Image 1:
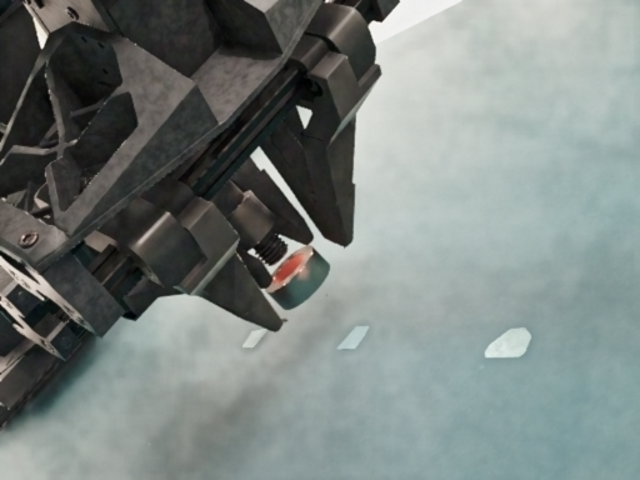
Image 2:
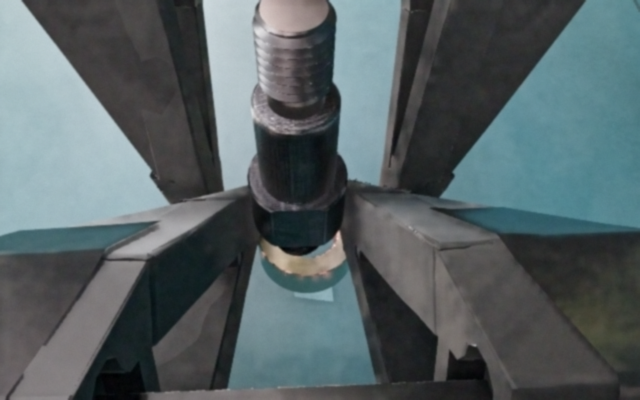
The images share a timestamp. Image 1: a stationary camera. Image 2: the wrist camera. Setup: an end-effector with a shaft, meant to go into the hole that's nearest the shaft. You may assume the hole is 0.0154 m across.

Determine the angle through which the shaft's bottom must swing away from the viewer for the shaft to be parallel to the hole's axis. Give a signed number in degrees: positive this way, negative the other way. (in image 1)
2
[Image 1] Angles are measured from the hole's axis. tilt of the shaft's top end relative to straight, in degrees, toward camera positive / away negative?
-2°
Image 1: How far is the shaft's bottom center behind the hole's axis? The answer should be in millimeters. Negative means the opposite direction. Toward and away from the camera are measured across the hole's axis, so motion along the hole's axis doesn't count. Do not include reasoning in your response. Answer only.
4.7
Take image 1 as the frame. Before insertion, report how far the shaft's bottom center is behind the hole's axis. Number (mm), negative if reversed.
4.7
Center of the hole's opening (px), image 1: x=288, y=268
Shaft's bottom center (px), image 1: x=280, y=257
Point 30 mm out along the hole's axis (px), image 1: x=234, y=213
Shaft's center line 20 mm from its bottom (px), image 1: x=244, y=220
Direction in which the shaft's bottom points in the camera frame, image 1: [0.68, 0.69, 0.25]
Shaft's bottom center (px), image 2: x=298, y=236
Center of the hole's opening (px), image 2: x=307, y=230
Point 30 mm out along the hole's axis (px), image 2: x=309, y=155
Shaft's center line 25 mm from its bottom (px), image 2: x=296, y=177
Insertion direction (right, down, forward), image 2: [-0.04, 0.56, 0.83]
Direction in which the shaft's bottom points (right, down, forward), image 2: [-0.02, 0.53, 0.85]
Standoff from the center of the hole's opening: 4.3 mm
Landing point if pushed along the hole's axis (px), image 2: x=298, y=245
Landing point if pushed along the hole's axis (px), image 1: x=287, y=264
